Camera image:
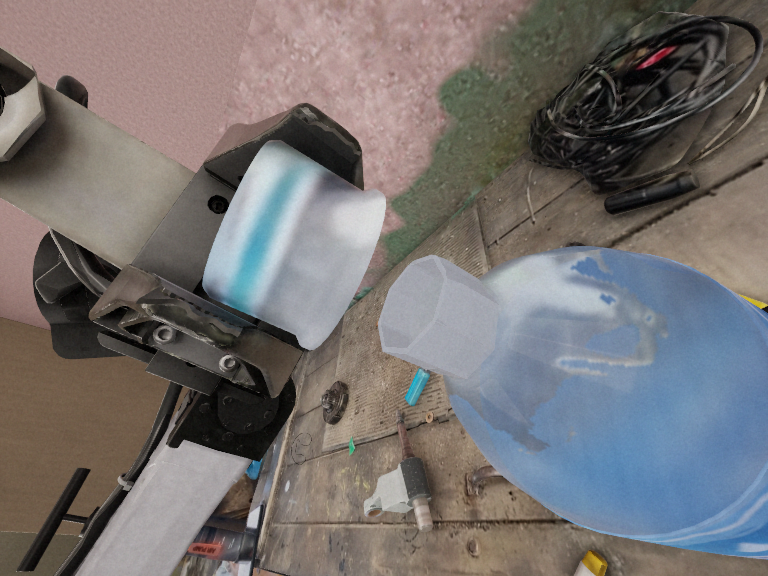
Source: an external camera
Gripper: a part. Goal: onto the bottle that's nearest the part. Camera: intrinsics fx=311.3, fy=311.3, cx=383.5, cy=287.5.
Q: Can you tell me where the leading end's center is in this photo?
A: (341, 269)
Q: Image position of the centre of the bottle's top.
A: (407, 303)
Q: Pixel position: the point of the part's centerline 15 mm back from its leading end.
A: (269, 236)
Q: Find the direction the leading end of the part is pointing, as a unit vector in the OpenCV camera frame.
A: [0.85, 0.39, 0.35]
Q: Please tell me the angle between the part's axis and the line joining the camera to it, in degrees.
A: 77.8
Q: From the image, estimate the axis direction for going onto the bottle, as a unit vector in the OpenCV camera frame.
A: [0.81, 0.40, 0.43]
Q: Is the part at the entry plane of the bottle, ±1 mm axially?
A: No
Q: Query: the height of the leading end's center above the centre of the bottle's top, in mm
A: 21.9
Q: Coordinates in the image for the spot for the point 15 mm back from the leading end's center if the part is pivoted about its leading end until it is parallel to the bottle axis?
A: (270, 235)
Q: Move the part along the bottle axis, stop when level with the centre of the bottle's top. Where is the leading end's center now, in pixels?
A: (423, 309)
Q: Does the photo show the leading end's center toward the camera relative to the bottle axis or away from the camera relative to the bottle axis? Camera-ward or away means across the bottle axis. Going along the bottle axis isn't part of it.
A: Toward
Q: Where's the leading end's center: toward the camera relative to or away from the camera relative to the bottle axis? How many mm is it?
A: 7.6 mm toward
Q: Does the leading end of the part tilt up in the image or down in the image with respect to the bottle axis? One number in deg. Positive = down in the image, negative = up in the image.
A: -1.4
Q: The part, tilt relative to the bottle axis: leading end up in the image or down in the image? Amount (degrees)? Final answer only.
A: 1.4° up
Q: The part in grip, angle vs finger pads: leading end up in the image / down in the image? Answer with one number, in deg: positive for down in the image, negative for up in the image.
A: -7.1
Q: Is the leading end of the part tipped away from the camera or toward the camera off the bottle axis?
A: Toward
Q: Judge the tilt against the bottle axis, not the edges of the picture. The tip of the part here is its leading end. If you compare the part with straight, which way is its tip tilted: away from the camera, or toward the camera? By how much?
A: Toward the camera, 4.6 degrees
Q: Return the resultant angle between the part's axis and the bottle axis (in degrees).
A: 4.8
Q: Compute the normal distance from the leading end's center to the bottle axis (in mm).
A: 7.6
